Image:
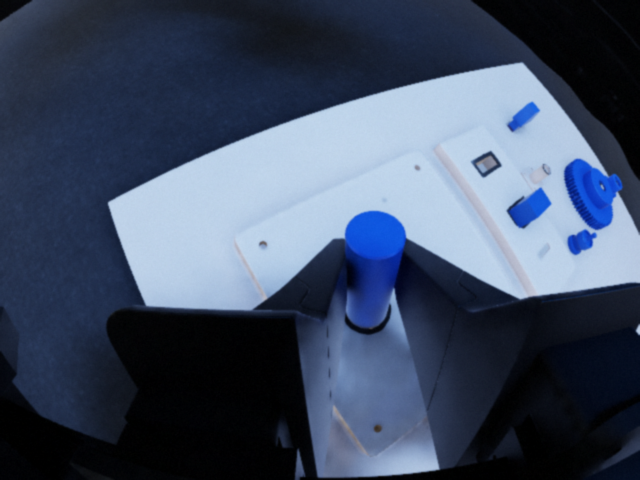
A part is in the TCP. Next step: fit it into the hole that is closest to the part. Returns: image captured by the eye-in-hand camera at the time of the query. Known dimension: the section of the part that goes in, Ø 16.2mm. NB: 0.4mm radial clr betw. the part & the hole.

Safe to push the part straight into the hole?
No. Swing the part's rear end 21 deg toward the bottom of the picture and 8 deg away from the viewer, pivoting on its leading end. Move the part 3.0 mm away from the viewer. Then guide it straight in.

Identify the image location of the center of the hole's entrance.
(367, 308)

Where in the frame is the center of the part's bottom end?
(366, 309)

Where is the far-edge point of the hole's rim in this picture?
(384, 301)

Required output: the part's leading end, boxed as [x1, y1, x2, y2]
[346, 291, 386, 328]

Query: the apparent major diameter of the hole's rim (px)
41

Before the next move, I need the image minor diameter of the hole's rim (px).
38

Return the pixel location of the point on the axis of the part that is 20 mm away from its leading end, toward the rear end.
(369, 286)

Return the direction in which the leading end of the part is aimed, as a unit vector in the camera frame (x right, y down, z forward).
[0.08, 0.59, 0.80]

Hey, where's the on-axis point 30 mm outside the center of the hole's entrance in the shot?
(396, 296)

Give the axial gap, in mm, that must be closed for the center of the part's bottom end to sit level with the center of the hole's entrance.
7.1 mm

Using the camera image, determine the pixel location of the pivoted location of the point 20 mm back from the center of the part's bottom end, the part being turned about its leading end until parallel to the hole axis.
(385, 301)

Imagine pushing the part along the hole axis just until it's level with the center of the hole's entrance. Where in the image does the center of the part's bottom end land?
(361, 312)

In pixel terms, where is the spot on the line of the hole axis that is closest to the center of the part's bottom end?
(372, 306)

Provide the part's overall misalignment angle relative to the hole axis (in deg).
22
